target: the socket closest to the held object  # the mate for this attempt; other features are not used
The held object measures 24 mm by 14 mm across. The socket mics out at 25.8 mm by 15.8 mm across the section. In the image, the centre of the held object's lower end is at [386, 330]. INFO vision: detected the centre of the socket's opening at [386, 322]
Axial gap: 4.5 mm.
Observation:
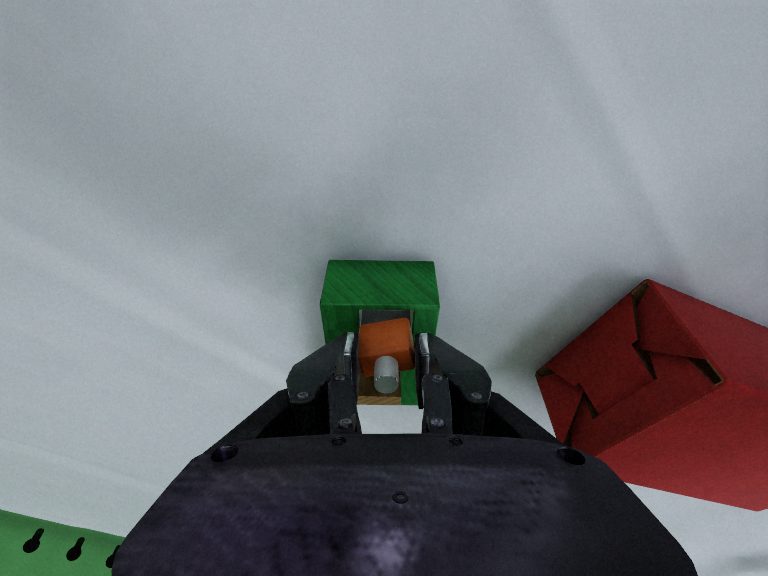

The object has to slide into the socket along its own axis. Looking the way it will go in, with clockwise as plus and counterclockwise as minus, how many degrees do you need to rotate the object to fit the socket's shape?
+12°

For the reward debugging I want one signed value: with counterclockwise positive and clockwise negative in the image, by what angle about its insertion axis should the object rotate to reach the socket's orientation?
-12°

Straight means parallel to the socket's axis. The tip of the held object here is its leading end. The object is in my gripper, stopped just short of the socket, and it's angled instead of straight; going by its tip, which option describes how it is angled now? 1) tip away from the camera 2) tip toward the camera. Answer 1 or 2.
1

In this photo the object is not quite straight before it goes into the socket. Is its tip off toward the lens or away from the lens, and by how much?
Away from the lens, 12°

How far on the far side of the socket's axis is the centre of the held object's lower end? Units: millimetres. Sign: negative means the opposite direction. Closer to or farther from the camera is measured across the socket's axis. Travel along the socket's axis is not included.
0.7

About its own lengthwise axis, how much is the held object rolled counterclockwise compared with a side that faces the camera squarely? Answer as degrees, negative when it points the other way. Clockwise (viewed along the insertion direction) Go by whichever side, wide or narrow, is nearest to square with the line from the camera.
11

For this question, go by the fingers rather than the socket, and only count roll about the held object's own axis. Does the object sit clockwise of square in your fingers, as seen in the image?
No

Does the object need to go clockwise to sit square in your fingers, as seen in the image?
Yes
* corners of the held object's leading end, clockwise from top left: [359, 323], [407, 315], [411, 337], [365, 344]
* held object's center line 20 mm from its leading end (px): [386, 358]
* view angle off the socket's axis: 47 degrees
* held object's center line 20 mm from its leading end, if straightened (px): [385, 364]
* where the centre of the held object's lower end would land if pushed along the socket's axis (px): [386, 323]
